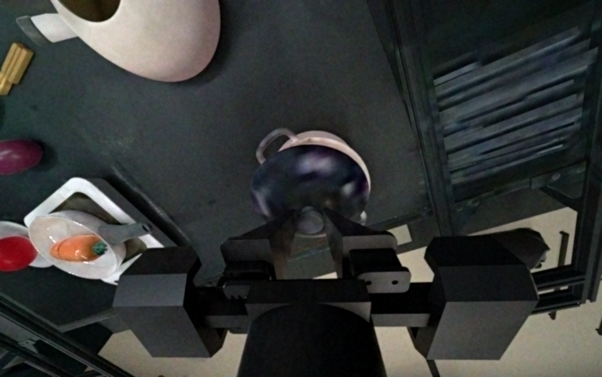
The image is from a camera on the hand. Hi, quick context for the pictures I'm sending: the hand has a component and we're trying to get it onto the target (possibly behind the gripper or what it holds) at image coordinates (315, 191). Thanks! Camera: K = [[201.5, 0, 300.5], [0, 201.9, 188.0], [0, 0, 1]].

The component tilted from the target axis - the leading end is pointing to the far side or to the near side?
near side
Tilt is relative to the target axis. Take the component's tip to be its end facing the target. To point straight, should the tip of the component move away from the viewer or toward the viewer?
away
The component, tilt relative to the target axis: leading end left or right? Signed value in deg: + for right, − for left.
-2
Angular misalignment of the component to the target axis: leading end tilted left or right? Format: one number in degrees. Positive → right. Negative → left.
-2
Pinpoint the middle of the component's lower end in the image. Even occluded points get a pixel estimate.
(309, 197)
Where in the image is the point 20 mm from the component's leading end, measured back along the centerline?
(309, 212)
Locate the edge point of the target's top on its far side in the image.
(314, 234)
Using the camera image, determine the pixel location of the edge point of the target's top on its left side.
(261, 191)
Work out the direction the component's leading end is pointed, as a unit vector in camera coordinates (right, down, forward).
[0.02, -0.61, 0.80]
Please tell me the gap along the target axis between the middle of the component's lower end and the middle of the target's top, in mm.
11.8
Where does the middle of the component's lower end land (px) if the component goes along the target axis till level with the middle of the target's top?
(309, 192)
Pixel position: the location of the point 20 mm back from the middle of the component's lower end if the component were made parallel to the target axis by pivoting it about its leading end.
(308, 209)
